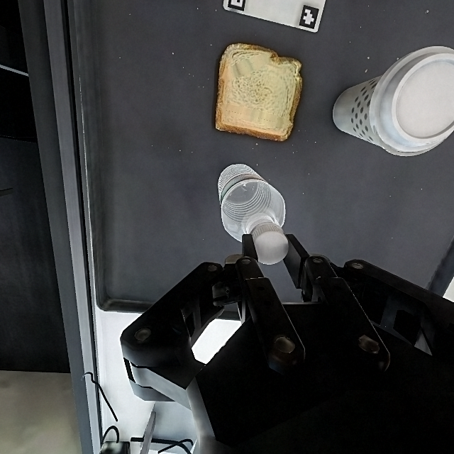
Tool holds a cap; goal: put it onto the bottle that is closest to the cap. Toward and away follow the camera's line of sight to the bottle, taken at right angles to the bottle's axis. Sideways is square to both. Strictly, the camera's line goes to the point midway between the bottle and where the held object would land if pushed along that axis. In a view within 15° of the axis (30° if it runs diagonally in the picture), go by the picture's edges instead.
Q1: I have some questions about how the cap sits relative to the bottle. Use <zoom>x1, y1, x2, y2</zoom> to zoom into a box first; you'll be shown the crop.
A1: <zoom>230, 180, 330, 280</zoom>
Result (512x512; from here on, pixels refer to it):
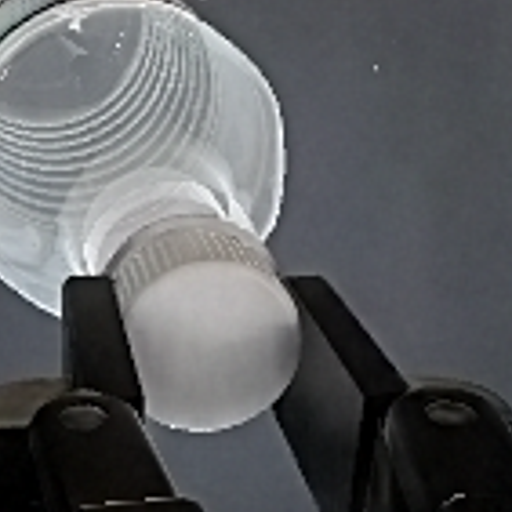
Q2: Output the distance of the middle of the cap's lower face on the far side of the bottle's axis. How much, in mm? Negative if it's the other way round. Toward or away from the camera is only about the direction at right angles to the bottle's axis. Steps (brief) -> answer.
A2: Leading end at (186, 300), bottle at (168, 268)
Gap along the axis ≈ 2.8 mm
Pushed straight on, it lands at (182, 292)
Its miss has a component of 28.1 px away from the camera
Scale that way ≈ 6.14 px/mm
Offset = 28.1 / 6.14 = 4.6 mm
Final answer: +4.6
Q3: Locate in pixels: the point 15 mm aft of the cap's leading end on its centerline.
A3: (207, 346)
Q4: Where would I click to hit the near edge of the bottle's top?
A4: (137, 204)
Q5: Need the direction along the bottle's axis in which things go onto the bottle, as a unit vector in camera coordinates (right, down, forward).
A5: [-0.05, -0.37, 0.93]
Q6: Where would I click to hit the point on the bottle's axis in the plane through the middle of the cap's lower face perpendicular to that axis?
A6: (172, 275)
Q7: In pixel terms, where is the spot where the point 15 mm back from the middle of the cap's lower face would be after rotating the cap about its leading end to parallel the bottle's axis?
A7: (209, 347)
